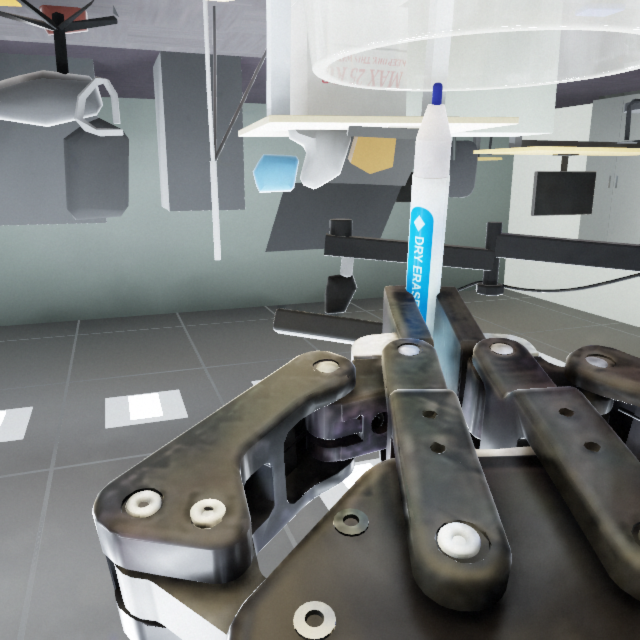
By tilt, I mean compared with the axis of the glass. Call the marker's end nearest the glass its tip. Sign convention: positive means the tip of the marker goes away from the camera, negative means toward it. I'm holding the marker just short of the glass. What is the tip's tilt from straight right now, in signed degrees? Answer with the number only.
-11.1
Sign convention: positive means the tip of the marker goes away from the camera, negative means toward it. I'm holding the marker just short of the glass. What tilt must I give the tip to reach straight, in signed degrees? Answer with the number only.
11.1
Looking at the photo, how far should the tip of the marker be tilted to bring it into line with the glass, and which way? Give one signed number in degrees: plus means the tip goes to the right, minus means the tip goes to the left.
-3.0°
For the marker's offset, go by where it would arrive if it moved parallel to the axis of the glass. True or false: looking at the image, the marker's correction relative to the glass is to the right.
True
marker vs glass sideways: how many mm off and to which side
10 mm, left
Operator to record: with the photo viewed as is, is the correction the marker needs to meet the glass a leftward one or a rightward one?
Rightward
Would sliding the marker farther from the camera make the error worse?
Yes
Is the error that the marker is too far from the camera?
Yes
